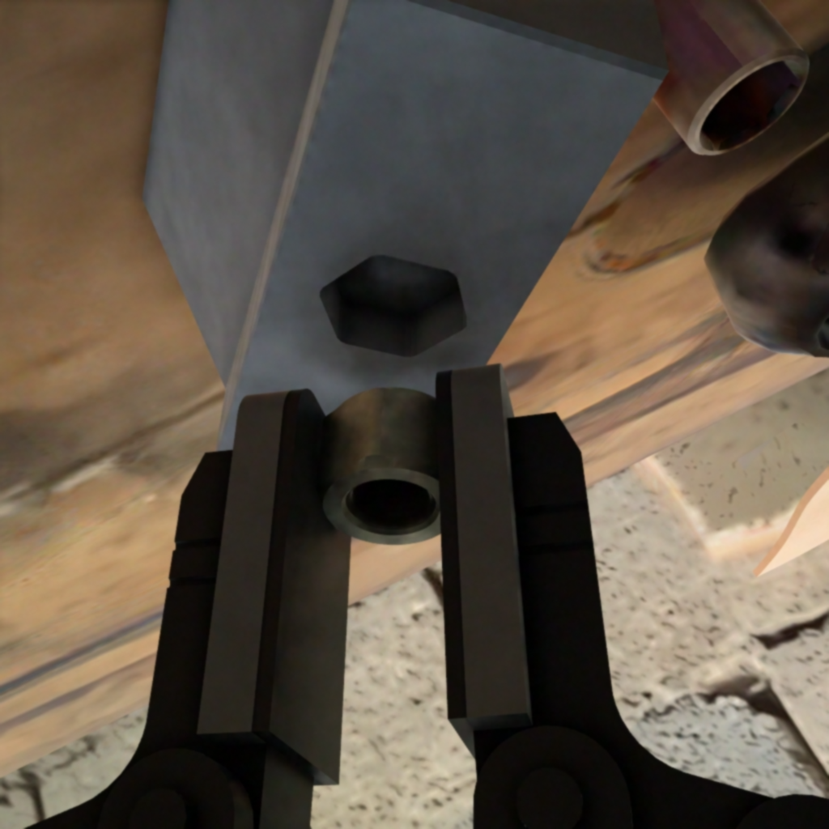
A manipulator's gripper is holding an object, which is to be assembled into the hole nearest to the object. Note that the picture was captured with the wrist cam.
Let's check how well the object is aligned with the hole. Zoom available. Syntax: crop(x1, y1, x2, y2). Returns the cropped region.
crop(110, 130, 590, 610)
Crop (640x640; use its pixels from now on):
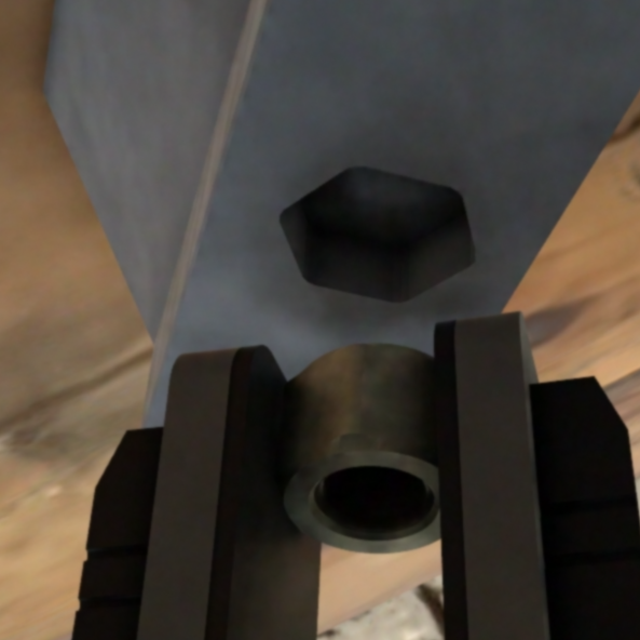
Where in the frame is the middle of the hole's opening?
(379, 238)
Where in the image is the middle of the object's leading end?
(379, 399)
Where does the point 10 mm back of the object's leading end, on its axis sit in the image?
(374, 494)
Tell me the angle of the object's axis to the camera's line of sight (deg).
50.9
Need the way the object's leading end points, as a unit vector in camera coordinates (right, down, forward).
[0.03, -0.76, 0.64]
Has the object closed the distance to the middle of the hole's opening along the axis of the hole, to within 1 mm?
no
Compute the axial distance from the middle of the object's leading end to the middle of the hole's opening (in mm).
11.0
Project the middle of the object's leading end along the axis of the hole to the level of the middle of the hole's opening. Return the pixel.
(383, 300)
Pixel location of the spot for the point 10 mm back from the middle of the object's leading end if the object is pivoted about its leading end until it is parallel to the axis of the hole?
(375, 499)
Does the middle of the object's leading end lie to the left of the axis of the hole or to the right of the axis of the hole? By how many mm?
0.6 mm right
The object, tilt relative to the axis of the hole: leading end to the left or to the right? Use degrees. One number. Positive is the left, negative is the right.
-0.6
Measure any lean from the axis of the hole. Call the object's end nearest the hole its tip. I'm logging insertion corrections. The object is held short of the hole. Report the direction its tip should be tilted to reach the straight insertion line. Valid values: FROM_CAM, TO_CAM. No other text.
TO_CAM
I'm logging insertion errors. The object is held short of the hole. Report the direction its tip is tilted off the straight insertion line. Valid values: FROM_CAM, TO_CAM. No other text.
FROM_CAM
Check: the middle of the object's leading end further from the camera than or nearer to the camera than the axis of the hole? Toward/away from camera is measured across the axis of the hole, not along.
further
